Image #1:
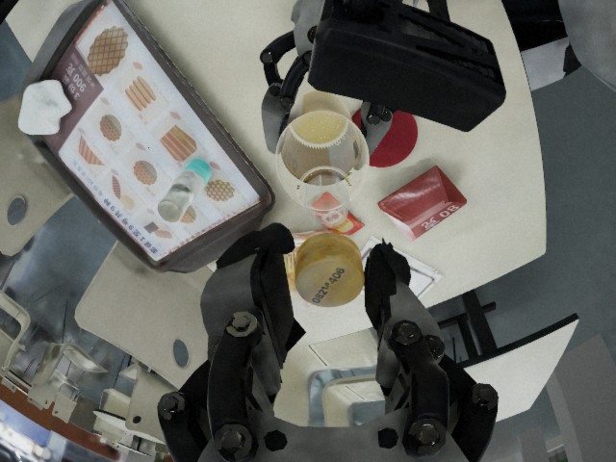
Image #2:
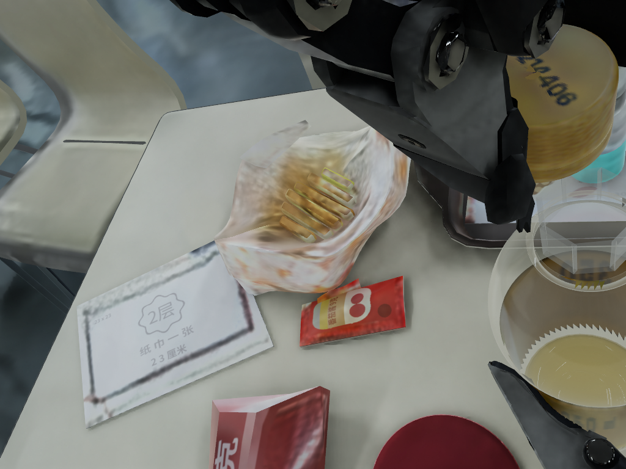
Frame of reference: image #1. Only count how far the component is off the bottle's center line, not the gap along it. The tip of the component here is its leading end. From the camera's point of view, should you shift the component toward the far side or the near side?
The near side
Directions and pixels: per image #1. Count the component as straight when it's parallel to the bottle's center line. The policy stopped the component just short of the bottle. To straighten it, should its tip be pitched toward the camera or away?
Its tip should be pitched toward the camera.
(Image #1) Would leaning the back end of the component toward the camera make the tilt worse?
Yes
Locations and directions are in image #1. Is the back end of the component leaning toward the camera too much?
Yes
